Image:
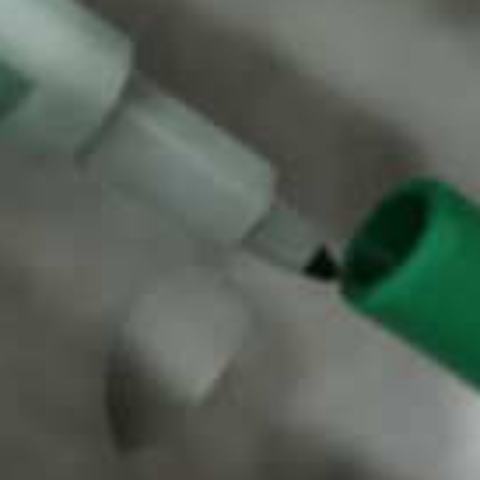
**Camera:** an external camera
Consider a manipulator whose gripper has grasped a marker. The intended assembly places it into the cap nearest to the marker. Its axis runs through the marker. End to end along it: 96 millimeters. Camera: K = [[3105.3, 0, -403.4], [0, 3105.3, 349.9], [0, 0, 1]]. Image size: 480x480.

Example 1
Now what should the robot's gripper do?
Move the marker 3.9 mm toward the top of the picture and 1.9 mm away from the viewer. Then push it straight in.
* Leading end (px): [337, 277]
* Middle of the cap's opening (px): [389, 239]
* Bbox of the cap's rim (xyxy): [351, 192, 428, 286]
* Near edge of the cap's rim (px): [410, 253]
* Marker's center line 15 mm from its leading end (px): [160, 155]
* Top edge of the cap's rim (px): [422, 194]
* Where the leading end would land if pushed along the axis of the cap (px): [364, 295]
